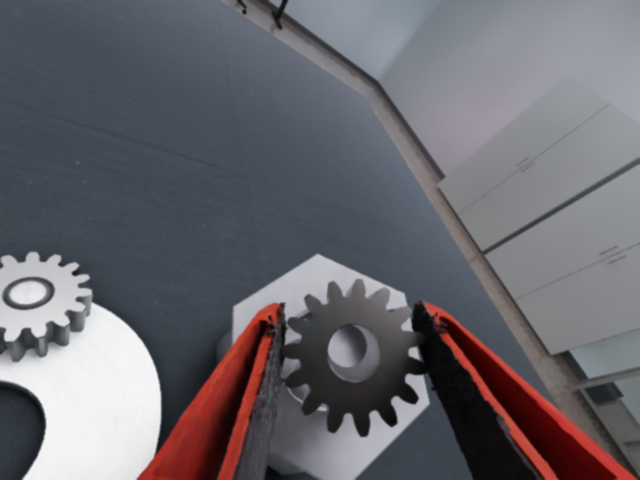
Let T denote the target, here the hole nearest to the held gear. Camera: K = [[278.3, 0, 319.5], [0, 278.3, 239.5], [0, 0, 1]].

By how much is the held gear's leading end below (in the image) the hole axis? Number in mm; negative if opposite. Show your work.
Leading end at [346, 345], hole at [327, 353]
Gap along the axis ≈ 25.1 mm
Pushed straight in, it lands at [336, 349]
Its miss has a component of 3.8 px up in the image
Scale that way ≈ 2.37 px/mm
Offset = 3.8 / 2.37 = 1.6 mm
So: -1.6

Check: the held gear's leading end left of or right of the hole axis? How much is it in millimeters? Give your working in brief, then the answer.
Leading end at [346, 345], hole at [327, 353]
Gap along the axis ≈ 25.1 mm
Pushed straight in, it lands at [336, 349]
Its miss has a component of 8.8 px right
Scale that way ≈ 2.18 px/mm
Offset = 8.8 / 2.18 = 4.0 mm
So: 4.0 mm right

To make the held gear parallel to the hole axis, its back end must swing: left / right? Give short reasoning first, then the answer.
Leading end at [346, 345]
20 mm back along its center line: [352, 350]
If it were straight, that would be at [358, 339]
The difference has a component of 6.8 px left
At about 3.19 px/mm, that's 6.8 / 3.19 = 2.1 mm
Its back end leans asin(2.1 / 20) = 6° that way, so its leading end points right
So: right

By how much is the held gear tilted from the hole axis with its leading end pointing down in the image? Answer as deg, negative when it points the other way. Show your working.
Leading end at [346, 345]
20 mm back along its center line: [352, 350]
If it were straight, that would be at [358, 339]
The difference has a component of 10.7 px down in the image
At about 3.46 px/mm, that's 10.7 / 3.46 = 3.1 mm
Its back end leans asin(3.1 / 20) = 9° that way, so its leading end points up in the image
So: -9

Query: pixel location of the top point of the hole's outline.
[327, 303]

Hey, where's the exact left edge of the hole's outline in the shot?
[277, 353]

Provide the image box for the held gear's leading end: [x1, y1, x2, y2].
[290, 288, 403, 408]

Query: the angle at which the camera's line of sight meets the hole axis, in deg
8

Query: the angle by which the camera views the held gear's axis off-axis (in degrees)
6

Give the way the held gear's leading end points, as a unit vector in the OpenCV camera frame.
[0.01, 0.28, 0.96]
